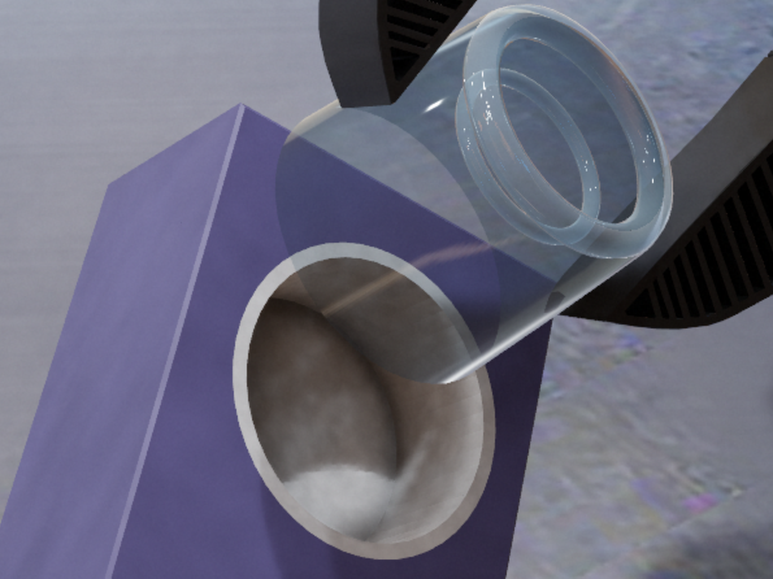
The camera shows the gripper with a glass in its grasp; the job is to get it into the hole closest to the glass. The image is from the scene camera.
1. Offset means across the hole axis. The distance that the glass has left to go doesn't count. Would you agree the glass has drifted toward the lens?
Yes
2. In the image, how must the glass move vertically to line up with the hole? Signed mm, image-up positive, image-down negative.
-22.3 mm
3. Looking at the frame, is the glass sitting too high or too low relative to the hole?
Too high
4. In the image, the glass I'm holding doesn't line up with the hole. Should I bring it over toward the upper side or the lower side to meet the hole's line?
lower
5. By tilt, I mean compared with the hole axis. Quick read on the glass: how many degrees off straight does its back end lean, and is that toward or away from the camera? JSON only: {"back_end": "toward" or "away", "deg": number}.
{"back_end": "away", "deg": 11}
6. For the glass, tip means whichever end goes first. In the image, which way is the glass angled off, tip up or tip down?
Tip down
